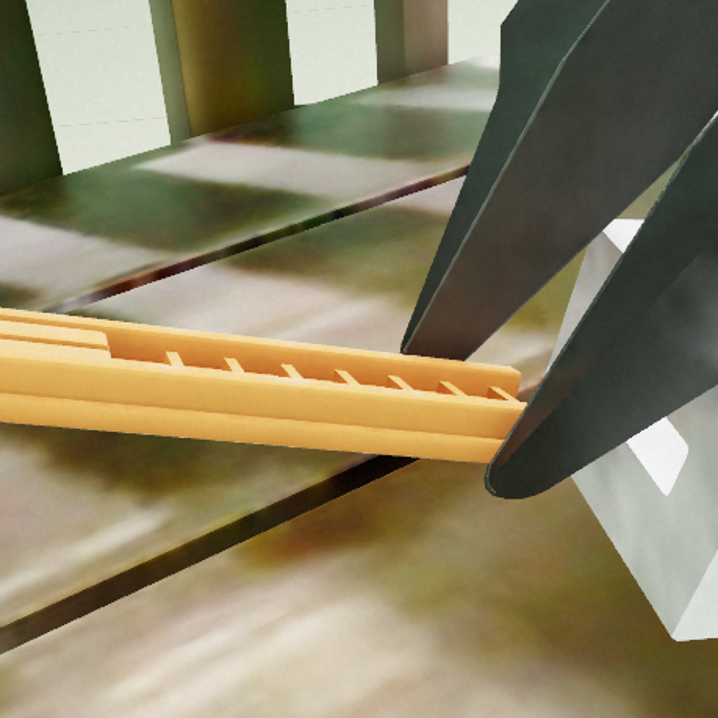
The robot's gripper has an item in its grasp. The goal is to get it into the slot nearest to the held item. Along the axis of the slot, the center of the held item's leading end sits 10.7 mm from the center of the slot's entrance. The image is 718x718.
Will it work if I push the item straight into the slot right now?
No. Tilt the item's rear end 7° toward the bottom of the picture and 2° to the far side, pivoting on its leading end. Twist it 19° clockwise, as seen from its rear end. Then guide it straight in.

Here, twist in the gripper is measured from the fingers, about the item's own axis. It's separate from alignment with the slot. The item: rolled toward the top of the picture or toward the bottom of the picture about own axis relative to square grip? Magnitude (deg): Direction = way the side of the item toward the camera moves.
17° up

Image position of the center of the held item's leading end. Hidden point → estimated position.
x=544, y=415

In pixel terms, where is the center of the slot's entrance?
x=635, y=416

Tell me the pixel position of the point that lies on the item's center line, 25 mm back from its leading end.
x=321, y=393

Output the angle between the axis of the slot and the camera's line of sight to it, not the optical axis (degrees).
58

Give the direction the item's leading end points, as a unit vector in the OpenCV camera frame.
[0.96, 0.07, 0.28]

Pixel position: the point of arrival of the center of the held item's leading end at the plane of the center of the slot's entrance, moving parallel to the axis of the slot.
x=634, y=413

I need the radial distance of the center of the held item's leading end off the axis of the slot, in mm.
0
